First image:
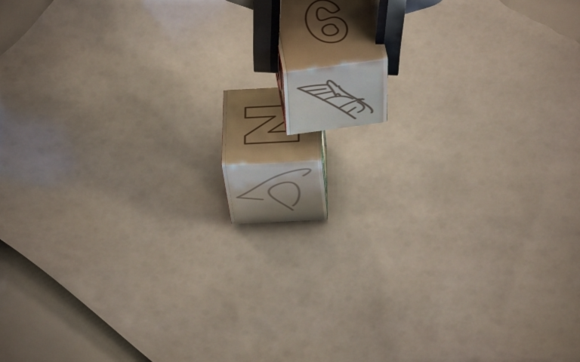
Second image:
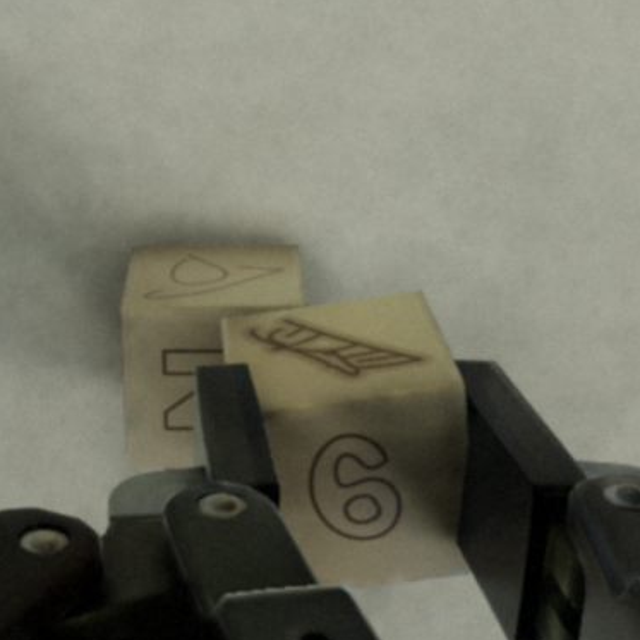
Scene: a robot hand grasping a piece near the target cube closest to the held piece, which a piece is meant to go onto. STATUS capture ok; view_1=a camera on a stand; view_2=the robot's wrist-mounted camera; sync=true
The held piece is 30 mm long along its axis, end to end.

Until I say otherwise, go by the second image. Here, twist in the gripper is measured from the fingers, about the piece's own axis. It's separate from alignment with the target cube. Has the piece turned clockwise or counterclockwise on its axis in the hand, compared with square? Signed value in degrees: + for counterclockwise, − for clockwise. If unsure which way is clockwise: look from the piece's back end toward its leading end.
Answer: 10
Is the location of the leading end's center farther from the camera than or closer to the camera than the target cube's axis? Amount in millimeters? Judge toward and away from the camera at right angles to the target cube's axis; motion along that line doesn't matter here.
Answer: 3 mm closer
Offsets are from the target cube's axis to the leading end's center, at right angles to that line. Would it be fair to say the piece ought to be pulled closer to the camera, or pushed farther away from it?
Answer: pushed
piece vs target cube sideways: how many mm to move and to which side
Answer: 18 mm, left
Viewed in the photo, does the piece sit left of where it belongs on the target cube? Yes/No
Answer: No
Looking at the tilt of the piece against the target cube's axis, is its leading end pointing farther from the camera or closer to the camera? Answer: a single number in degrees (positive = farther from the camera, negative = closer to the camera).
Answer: -2
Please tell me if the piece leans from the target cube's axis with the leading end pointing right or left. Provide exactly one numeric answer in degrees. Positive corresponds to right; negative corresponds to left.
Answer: -2
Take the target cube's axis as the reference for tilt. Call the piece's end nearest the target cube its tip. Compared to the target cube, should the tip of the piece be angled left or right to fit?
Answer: Right.
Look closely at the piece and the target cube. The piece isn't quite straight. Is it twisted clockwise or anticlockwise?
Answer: anticlockwise
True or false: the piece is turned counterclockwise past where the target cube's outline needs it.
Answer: True
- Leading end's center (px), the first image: (329, 90)
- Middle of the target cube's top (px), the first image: (271, 124)
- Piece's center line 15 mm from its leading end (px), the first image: (328, 58)
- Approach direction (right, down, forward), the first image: [0.07, 0.61, 0.79]
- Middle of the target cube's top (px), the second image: (214, 390)
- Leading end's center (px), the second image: (329, 390)
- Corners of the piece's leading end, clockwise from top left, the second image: (219, 317), (420, 288), (434, 459), (246, 484)
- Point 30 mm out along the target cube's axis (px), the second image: (212, 486)
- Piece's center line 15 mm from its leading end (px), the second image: (342, 441)
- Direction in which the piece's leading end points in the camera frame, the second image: [0.04, -0.42, 0.91]
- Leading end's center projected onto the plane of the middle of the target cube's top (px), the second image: (325, 365)
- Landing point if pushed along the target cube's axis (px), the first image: (330, 109)
